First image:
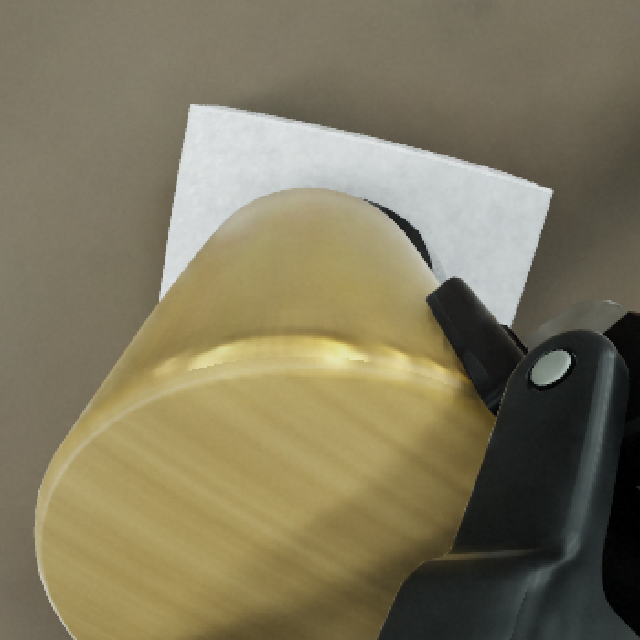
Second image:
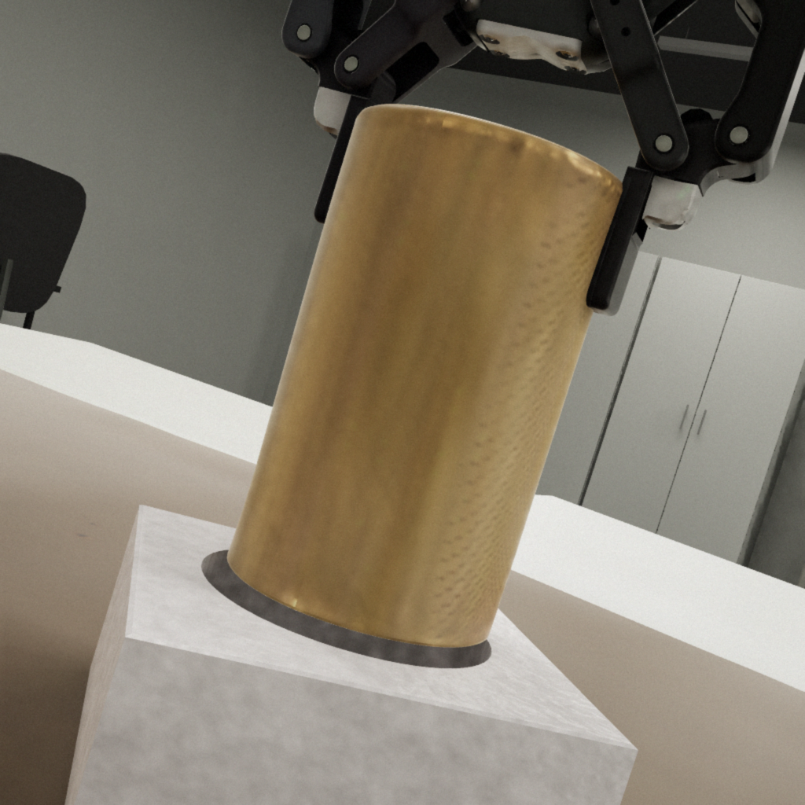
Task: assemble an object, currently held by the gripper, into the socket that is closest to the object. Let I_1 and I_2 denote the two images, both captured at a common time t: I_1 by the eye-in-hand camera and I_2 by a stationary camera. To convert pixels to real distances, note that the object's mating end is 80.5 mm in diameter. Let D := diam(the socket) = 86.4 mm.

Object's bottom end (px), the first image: (309, 304)
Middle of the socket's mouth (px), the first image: (327, 317)
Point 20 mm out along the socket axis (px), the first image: (328, 339)
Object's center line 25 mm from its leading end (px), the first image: (309, 331)
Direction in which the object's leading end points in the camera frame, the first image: [0.02, -0.36, 0.93]
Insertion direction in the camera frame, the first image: [0.04, -0.35, 0.94]
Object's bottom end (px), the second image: (357, 593)
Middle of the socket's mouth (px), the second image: (347, 603)
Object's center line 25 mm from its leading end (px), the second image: (382, 512)
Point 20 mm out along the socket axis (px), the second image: (368, 536)
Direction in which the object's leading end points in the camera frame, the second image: [-0.30, 0.95, 0.07]
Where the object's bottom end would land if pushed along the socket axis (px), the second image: (356, 598)
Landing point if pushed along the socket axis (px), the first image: (309, 302)
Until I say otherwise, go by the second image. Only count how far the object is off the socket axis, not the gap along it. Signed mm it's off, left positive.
-2 mm
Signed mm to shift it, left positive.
2 mm
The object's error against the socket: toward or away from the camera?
Away
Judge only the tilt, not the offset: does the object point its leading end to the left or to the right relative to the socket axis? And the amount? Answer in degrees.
0°
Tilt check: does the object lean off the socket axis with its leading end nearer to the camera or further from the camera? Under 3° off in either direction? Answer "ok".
ok
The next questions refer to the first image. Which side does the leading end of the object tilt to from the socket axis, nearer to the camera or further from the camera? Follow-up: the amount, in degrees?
0°
